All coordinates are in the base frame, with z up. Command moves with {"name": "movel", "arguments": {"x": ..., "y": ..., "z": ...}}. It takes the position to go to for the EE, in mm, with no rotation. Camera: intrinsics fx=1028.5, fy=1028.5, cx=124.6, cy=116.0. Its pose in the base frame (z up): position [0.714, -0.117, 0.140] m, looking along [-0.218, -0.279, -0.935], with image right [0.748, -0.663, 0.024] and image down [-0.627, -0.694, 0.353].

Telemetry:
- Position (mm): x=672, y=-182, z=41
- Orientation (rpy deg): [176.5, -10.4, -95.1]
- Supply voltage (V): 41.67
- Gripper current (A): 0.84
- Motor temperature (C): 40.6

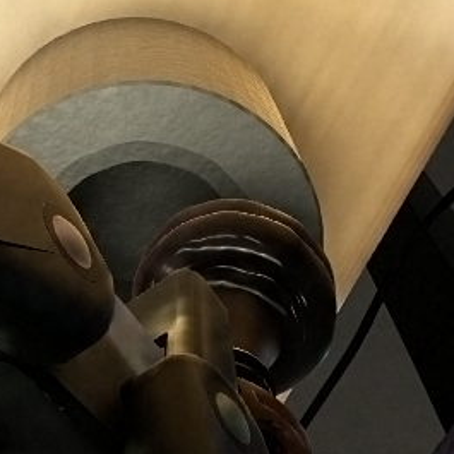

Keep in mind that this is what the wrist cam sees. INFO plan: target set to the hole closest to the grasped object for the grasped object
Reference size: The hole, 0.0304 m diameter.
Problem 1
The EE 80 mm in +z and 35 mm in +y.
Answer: {"name": "movel", "arguments": {"x": 672, "y": -147, "z": 121}}

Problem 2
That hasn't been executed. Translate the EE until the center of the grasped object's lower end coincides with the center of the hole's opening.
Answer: {"name": "movel", "arguments": {"x": 662, "y": -173, "z": 32}}
